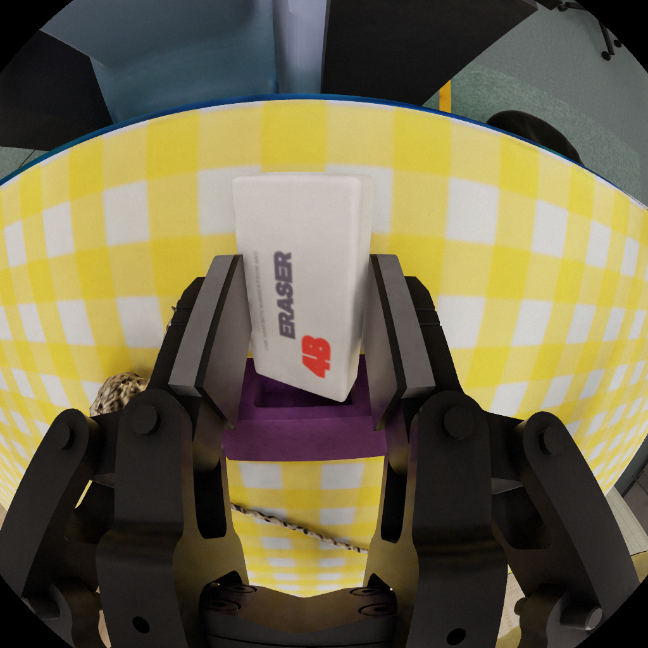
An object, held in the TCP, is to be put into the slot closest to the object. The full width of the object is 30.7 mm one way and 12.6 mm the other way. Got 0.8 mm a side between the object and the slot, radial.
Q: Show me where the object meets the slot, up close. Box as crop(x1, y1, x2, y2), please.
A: crop(140, 120, 460, 440)
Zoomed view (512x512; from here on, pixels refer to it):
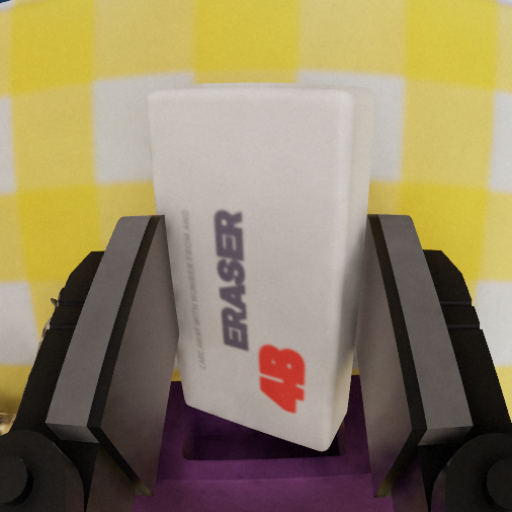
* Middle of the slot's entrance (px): (264,428)
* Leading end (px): (264,410)
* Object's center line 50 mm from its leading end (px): (257,148)
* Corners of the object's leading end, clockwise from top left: (215,371), (348,412), (326,457), (182,406)
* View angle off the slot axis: 35°
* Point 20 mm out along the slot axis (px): (257,360)
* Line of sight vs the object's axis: 46°
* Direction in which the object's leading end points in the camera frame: [-0.01, 0.83, 0.55]
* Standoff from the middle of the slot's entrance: 3.0 mm
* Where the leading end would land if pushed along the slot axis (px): (265,419)
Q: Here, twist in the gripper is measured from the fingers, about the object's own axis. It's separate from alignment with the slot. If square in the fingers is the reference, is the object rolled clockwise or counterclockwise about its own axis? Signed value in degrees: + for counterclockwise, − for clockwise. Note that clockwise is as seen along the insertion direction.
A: -25
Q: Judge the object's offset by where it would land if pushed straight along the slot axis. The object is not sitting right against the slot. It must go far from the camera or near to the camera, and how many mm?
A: Near to the camera, by 2.3 mm.
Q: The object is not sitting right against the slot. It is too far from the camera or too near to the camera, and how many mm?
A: Too far from the camera, by 2.3 mm.
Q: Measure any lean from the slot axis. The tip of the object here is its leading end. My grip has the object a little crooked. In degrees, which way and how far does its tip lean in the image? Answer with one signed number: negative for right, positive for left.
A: 2°
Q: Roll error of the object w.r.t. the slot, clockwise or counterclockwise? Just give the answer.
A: Clockwise
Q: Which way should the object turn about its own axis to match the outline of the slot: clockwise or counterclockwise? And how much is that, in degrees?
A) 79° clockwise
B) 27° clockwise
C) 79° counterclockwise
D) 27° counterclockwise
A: D
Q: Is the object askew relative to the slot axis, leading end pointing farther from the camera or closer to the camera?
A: Closer
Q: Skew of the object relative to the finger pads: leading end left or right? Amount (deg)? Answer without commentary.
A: 0°
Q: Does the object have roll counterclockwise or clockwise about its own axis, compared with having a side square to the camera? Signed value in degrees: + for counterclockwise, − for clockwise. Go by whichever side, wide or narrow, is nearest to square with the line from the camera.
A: -28
